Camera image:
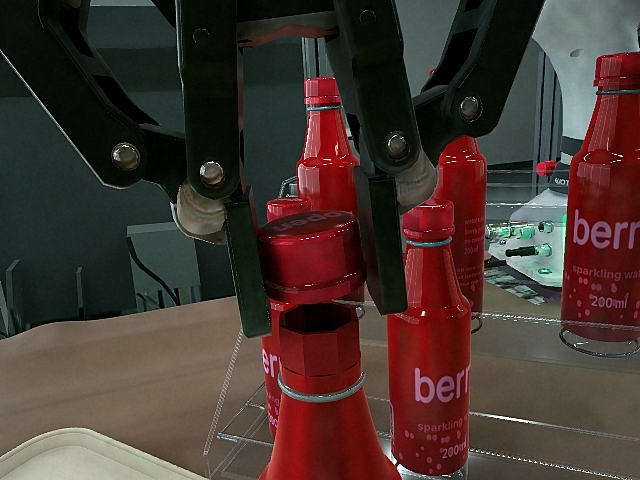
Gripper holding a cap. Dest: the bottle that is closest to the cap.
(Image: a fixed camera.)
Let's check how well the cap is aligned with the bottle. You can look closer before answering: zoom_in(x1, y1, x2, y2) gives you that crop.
zoom_in(210, 150, 410, 350)
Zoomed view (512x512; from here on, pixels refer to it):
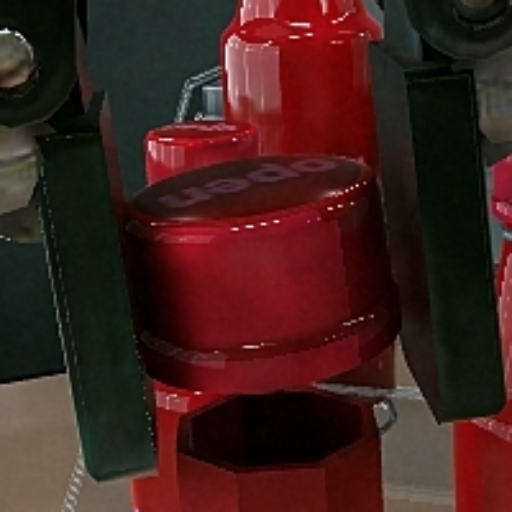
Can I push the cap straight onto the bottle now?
Not yet. Swing the cap's tail end 5° right, pivoting on its leading end. Then slide it straight on.
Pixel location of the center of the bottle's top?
(276, 426)
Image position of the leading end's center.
(270, 335)
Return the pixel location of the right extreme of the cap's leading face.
(402, 317)
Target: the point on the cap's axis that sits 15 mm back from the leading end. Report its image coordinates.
(250, 205)
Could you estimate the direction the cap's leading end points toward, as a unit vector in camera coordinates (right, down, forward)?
[0.14, 0.95, 0.29]
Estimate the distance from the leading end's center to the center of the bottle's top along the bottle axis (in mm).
11 mm
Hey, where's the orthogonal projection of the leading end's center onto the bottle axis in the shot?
(271, 334)
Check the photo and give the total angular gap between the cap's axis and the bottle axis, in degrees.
5°
